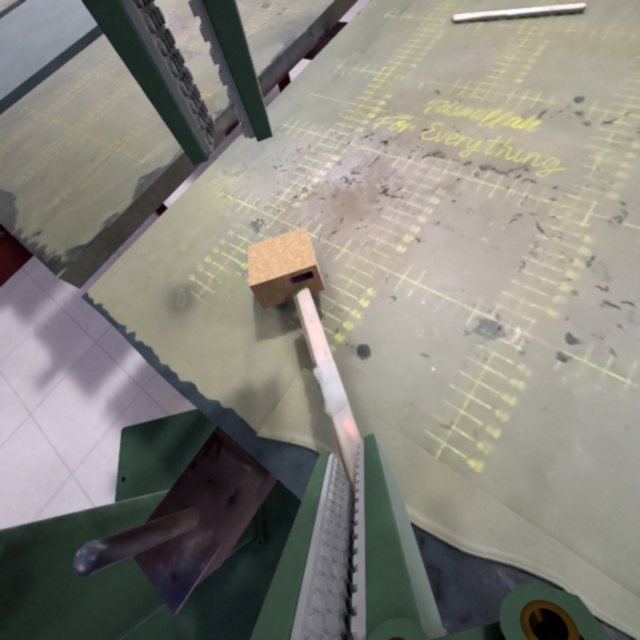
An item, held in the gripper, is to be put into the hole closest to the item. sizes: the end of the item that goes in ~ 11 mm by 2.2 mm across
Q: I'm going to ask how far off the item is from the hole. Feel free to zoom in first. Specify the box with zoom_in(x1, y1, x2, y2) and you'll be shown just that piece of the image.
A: zoom_in(240, 250, 340, 350)
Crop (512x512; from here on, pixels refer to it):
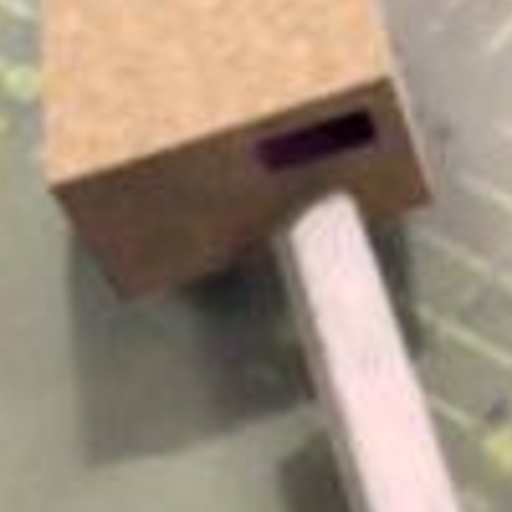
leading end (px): [308, 203]
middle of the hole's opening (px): [317, 141]
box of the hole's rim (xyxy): [256, 108, 377, 173]
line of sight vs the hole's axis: 40.9°
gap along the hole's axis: 5 mm
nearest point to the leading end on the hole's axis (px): [323, 170]
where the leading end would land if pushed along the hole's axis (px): [302, 175]
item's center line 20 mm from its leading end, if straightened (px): [331, 323]
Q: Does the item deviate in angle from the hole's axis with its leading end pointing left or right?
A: left
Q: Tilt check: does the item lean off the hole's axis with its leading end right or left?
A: left
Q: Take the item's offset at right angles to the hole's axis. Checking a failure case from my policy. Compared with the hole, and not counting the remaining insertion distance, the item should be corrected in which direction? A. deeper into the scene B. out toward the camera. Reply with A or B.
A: B
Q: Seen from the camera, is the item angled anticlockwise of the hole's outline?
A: Yes
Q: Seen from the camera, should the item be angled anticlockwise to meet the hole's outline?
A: No
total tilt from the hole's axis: 6.5°
